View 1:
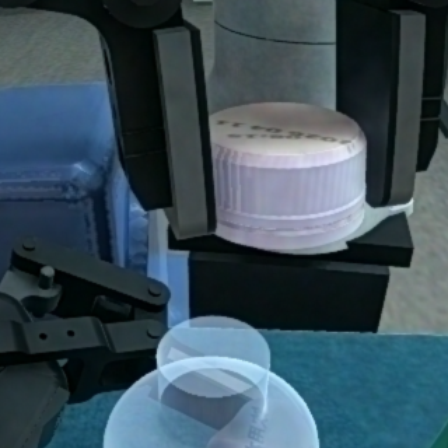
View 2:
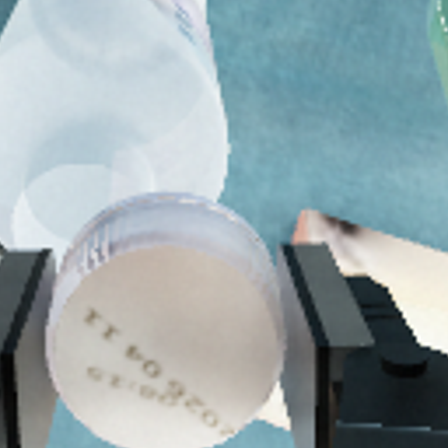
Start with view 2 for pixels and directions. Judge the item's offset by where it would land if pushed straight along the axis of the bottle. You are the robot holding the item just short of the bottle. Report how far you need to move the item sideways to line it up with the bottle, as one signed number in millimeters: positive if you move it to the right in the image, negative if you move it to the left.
-14 mm
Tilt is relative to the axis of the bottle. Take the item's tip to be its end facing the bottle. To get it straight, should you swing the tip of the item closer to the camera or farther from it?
closer
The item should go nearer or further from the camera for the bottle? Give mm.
Further, 5 mm.
